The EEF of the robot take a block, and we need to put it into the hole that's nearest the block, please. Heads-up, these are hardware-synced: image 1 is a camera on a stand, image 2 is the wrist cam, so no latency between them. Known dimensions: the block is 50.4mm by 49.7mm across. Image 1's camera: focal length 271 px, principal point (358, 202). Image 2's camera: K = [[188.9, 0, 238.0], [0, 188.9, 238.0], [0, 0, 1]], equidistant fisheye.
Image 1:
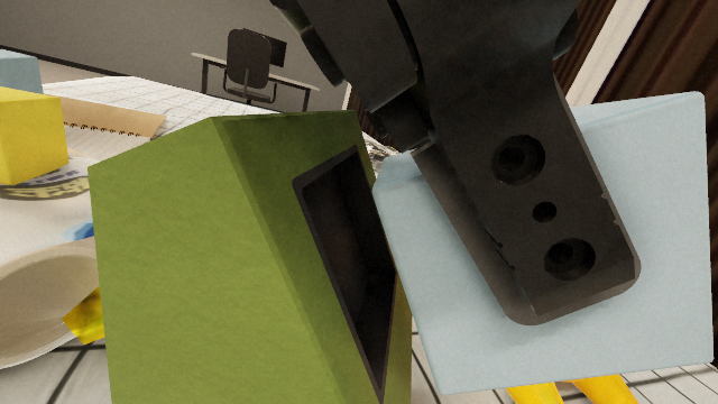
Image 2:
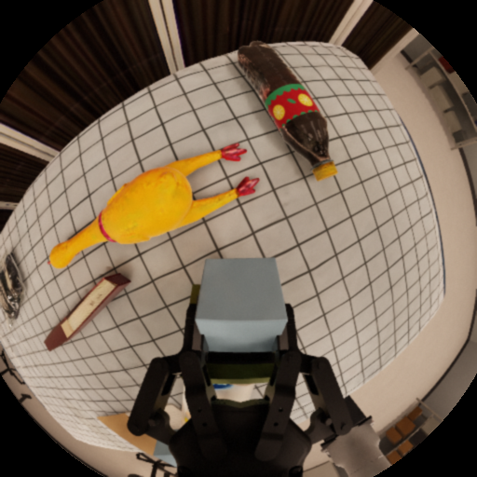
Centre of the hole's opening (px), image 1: (366, 246)
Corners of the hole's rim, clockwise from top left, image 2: (209, 307), (264, 308), (272, 360), (206, 361)
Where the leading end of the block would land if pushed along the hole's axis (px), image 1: (369, 257)

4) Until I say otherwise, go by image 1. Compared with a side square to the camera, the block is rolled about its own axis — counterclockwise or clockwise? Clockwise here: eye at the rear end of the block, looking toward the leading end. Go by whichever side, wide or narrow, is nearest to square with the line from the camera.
Counterclockwise

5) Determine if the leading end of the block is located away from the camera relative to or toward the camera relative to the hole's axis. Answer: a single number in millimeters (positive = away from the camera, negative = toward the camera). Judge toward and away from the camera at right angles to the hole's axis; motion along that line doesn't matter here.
+1
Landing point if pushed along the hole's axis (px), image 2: (239, 329)

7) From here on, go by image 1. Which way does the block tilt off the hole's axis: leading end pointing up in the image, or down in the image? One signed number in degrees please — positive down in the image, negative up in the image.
+3

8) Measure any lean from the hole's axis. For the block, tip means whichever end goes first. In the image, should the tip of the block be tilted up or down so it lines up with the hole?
up
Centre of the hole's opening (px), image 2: (238, 333)
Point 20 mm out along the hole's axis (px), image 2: (240, 322)
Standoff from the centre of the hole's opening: 11 mm
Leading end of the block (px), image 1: (404, 250)
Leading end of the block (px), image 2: (240, 324)
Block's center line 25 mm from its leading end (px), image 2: (240, 308)

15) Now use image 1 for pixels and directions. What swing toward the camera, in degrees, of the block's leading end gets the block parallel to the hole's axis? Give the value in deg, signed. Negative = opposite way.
-4

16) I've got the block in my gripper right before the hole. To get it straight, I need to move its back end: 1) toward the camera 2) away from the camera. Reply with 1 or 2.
1
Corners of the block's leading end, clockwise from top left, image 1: (381, 156), (419, 278), (439, 402), (369, 188)

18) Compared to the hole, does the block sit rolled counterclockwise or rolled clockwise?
Clockwise

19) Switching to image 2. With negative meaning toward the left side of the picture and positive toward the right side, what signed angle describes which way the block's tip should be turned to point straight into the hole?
-4°

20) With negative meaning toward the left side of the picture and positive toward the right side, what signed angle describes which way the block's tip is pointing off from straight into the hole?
+4°
